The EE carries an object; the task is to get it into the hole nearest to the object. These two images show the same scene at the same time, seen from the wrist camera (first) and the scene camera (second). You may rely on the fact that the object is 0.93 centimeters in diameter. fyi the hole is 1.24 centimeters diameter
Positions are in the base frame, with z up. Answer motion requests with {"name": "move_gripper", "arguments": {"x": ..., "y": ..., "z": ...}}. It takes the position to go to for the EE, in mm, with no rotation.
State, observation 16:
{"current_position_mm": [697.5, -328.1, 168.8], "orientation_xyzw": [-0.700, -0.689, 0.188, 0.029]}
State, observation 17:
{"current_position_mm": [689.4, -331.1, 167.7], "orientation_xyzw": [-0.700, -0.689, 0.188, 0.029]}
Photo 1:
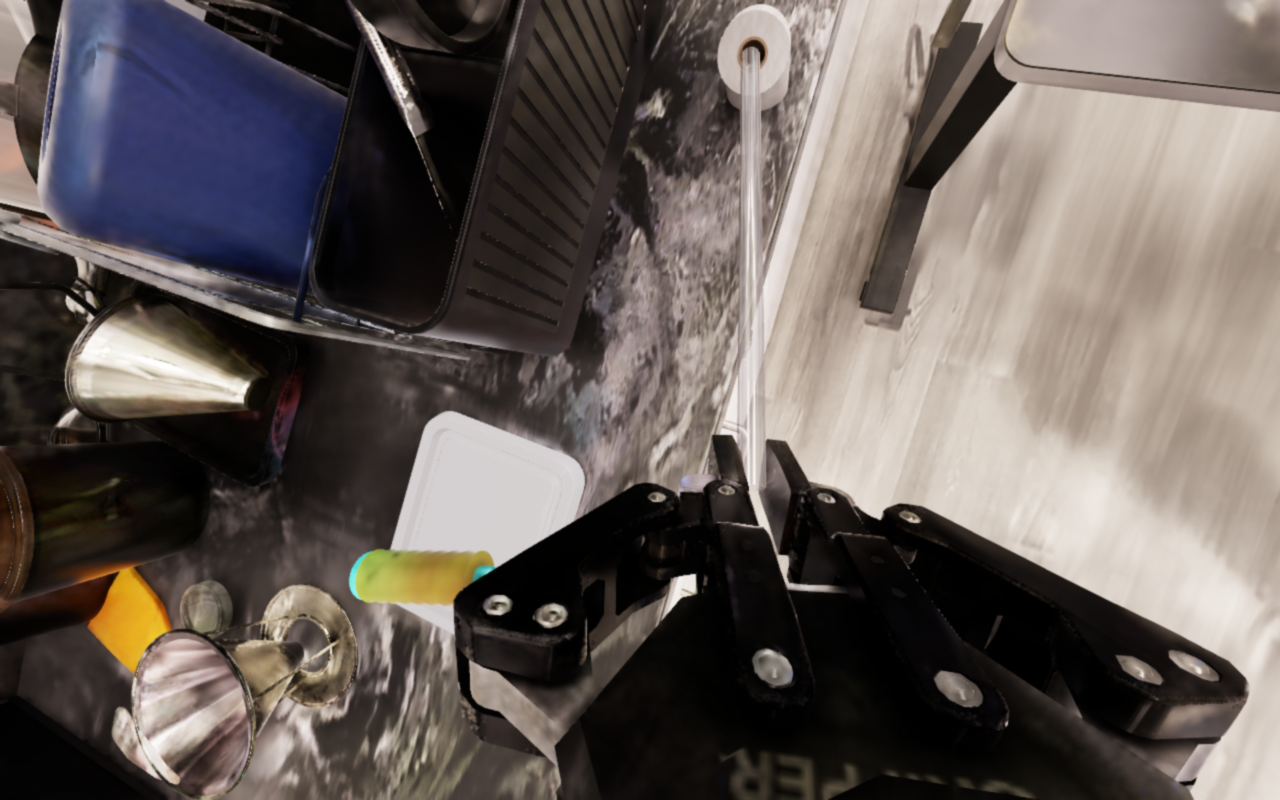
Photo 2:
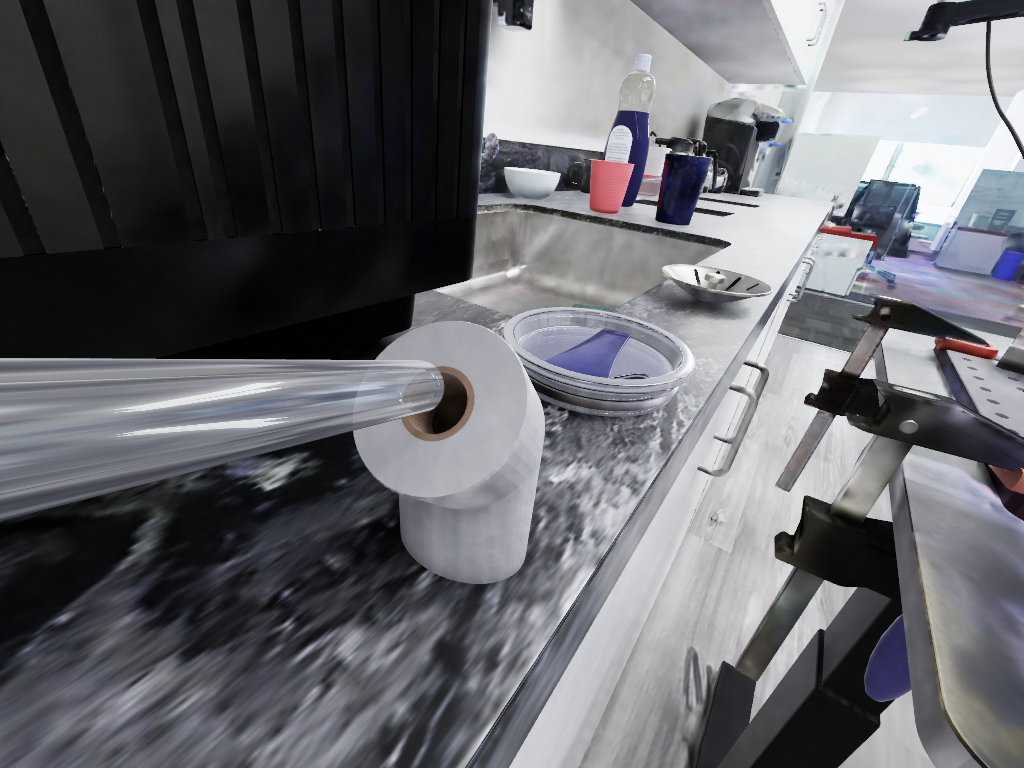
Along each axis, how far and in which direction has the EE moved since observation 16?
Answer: [-8.1, -3.0, -1.1]
